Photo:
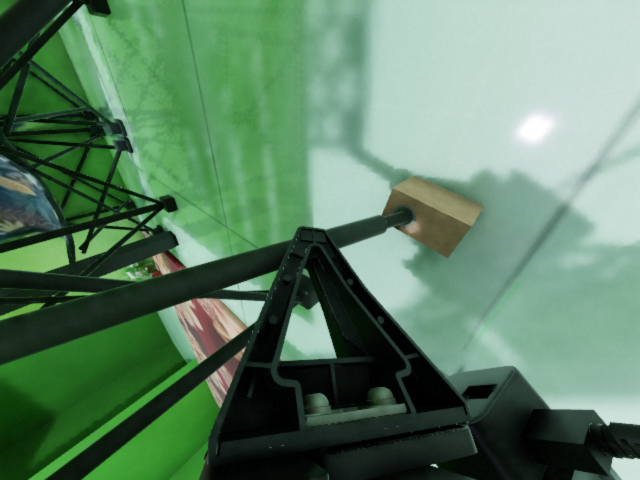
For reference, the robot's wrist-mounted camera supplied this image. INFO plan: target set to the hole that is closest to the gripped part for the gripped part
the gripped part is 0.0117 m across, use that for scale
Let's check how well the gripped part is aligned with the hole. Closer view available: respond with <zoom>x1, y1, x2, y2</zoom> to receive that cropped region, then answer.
<zoom>340, 180, 440, 280</zoom>
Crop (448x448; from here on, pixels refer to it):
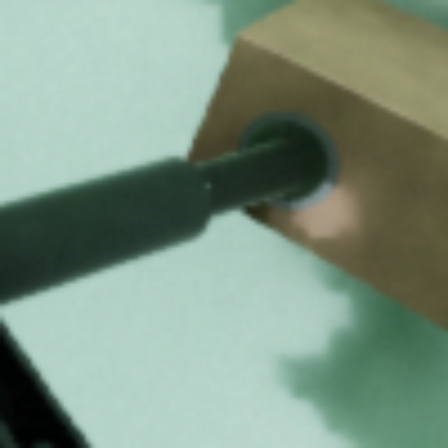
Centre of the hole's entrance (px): (286, 161)
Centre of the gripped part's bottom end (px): (286, 165)
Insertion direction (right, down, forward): [0.65, -0.39, 0.65]
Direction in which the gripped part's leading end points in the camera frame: [0.82, -0.25, 0.51]
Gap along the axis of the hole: 3 mm
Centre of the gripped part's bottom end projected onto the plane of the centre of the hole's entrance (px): (295, 158)
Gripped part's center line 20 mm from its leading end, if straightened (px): (225, 214)
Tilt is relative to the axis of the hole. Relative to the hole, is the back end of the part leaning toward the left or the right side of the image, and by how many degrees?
Toward the left side, 15 degrees
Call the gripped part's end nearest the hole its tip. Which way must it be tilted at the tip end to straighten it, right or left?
left
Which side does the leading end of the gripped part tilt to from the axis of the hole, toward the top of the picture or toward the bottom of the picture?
Down
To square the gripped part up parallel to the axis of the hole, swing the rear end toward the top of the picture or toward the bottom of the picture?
Down
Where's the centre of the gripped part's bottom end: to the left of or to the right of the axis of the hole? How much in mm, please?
1 mm right
